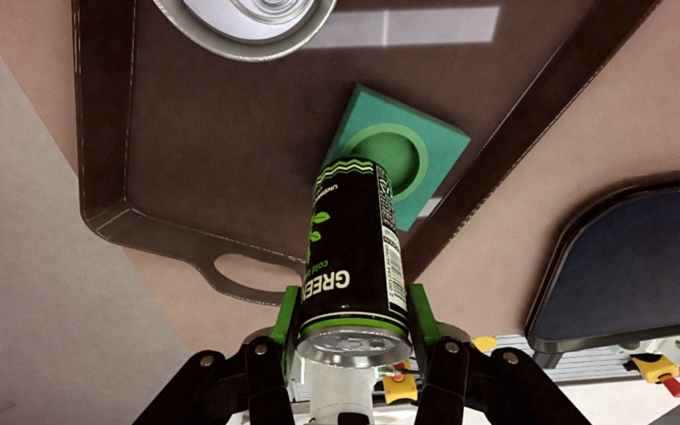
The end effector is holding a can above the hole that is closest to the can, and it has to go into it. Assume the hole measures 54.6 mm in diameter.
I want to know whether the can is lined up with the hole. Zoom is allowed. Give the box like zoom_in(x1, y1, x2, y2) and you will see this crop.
zoom_in(210, 110, 520, 420)
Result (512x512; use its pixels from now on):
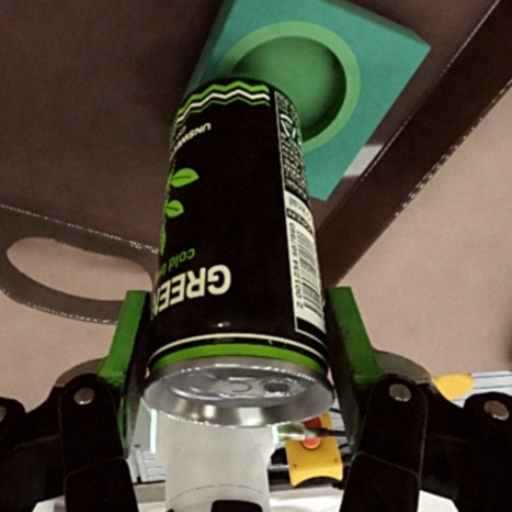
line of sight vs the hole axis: 30°
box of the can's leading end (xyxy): [187, 71, 286, 147]

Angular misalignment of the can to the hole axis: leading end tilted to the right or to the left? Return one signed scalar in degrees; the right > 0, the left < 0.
+9

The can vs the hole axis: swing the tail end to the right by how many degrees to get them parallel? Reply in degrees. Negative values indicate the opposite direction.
+9
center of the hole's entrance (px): [285, 95]
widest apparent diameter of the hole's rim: 126 px
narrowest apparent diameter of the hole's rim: 108 px
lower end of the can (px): [236, 112]

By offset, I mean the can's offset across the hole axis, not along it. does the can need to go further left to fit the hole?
no
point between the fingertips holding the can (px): [236, 311]

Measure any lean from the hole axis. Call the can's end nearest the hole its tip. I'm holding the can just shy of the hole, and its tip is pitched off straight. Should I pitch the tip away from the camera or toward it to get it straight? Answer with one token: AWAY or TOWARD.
AWAY
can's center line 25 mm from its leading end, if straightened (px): [243, 143]
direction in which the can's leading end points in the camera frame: [0.03, -0.74, 0.67]
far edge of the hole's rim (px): [297, 144]
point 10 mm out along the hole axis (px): [289, 106]
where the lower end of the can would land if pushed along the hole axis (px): [235, 107]
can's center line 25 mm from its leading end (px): [236, 153]
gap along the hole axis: 0.48 cm
